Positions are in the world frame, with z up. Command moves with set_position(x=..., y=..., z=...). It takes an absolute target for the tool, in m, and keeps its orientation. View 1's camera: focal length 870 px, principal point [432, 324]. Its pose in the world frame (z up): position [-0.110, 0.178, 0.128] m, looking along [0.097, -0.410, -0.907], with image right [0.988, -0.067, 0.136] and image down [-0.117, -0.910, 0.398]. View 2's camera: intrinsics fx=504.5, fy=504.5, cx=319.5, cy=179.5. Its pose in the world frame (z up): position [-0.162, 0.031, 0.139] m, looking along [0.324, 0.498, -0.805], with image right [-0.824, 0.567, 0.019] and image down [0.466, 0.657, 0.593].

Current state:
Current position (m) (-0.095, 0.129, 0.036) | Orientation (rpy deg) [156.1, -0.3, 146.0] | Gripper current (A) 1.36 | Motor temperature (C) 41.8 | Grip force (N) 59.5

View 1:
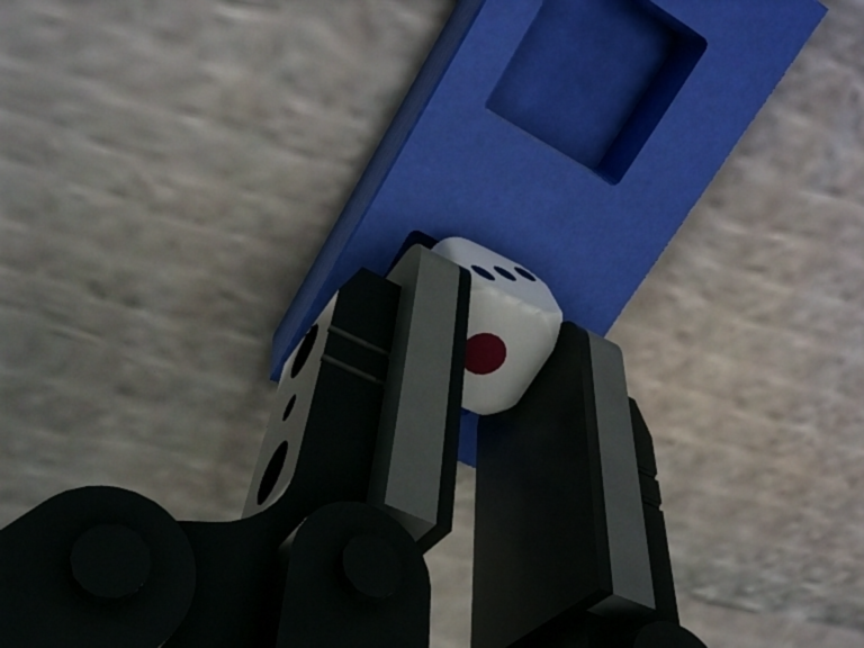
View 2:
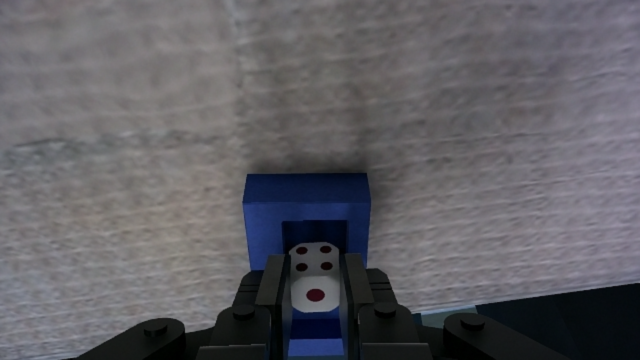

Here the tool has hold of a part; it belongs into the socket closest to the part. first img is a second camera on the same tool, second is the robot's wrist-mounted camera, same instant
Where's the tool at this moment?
(-0.095, 0.129, 0.036)
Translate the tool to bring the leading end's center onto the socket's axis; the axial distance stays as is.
set_position(x=-0.098, y=0.125, z=0.036)
